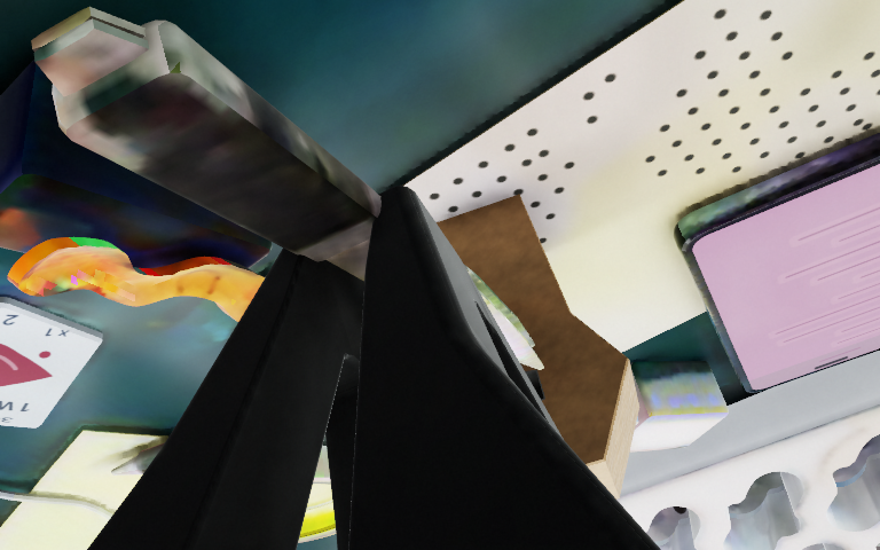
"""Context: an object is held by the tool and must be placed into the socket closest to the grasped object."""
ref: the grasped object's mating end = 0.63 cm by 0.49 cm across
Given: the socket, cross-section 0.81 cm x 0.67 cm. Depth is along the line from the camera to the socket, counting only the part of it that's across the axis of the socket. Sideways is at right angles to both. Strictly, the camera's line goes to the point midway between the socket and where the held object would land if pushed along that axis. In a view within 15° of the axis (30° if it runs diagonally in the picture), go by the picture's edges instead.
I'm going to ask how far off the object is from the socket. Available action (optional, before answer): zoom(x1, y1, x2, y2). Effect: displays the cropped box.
zoom(460, 250, 660, 450)
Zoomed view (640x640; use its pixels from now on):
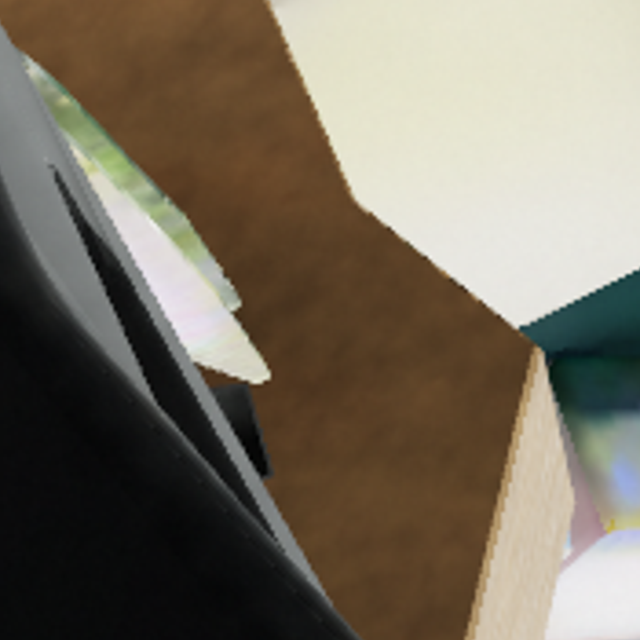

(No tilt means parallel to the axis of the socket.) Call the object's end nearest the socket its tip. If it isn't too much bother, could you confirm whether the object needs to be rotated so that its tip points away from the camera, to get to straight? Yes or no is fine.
No

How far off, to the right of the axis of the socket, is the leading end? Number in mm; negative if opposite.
5.5

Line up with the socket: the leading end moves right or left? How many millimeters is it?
5.5 mm left

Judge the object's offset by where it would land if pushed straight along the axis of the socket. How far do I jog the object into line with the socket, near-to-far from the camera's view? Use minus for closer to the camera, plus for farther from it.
-1.9 mm

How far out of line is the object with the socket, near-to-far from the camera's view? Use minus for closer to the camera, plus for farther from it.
+1.9 mm

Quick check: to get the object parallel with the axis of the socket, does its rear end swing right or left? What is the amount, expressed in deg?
7° right

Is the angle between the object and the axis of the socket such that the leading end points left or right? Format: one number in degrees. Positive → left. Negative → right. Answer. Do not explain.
-7

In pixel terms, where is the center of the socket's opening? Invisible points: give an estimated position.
(213, 443)

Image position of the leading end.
(246, 339)

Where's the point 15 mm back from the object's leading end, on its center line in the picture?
(202, 309)

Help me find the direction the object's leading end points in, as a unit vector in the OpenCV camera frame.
[0.30, 0.23, 0.93]

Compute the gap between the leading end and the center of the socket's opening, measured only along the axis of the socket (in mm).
9.1
